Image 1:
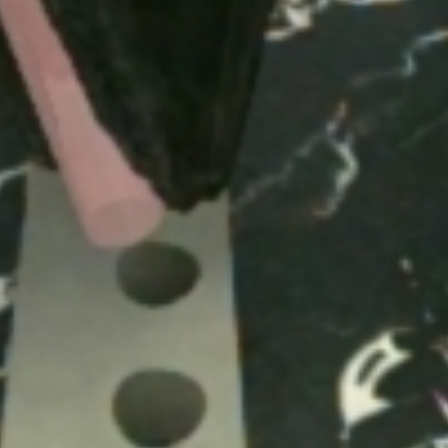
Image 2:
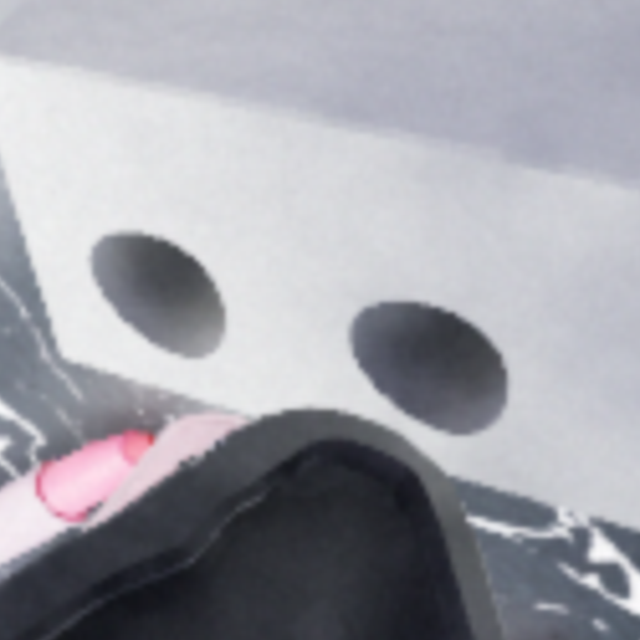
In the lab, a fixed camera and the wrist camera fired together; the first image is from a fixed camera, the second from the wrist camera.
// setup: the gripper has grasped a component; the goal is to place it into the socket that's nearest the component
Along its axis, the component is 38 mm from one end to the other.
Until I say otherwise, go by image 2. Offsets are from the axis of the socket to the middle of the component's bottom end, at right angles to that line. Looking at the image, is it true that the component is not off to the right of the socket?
Yes
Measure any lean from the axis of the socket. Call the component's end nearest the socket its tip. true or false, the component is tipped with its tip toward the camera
false
